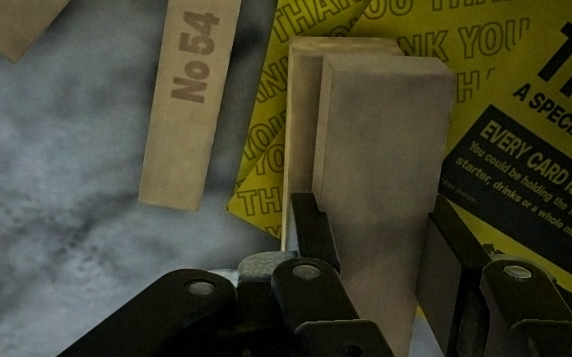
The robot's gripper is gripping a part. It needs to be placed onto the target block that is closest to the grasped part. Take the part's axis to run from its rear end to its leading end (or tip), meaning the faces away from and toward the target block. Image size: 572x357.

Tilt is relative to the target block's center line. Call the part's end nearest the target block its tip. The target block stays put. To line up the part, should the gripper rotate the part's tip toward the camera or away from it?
Rotate the tip 2° toward the camera.
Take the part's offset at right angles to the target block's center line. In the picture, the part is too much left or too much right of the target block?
Too much right
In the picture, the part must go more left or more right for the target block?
More left
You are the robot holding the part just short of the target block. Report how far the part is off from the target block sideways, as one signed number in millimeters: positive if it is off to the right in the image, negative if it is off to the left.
+5 mm
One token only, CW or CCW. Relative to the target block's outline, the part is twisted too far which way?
CW
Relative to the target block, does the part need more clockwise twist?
No.
